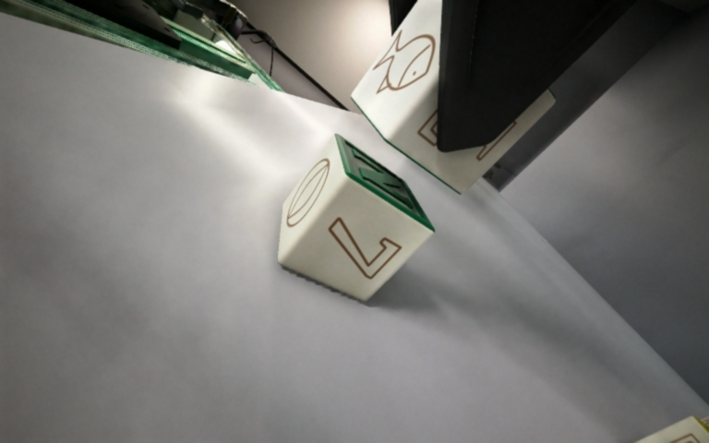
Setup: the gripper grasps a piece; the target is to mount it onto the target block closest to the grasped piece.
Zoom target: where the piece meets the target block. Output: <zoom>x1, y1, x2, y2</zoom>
<zoom>290, 100, 490, 300</zoom>
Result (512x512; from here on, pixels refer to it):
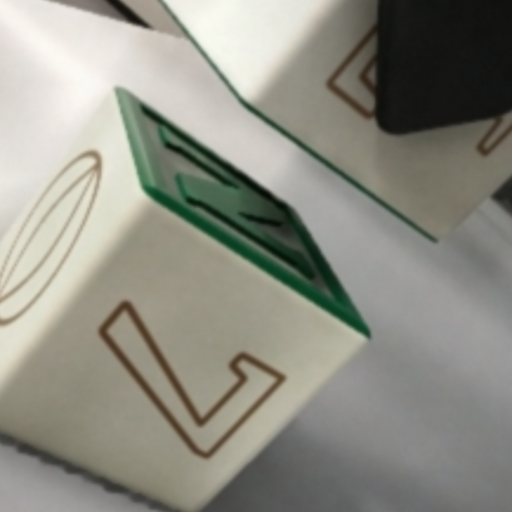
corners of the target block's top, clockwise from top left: [114, 77], [298, 208], [381, 341], [145, 186]
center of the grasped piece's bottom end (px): [290, 117]
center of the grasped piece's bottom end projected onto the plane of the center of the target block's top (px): [231, 186]
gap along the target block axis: 9.7 mm
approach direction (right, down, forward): [-0.61, 0.70, 0.37]

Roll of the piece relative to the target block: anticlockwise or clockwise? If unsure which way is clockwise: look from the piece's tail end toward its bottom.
anticlockwise
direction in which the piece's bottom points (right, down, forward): [-0.61, 0.71, 0.37]

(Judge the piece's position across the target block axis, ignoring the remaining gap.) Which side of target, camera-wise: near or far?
Far.
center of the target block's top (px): [238, 200]

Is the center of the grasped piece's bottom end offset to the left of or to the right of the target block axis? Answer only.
left
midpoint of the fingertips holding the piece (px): [376, 60]
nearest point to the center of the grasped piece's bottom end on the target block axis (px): [299, 128]

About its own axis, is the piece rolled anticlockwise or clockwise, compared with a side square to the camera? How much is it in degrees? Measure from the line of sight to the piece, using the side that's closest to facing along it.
34 degrees anticlockwise
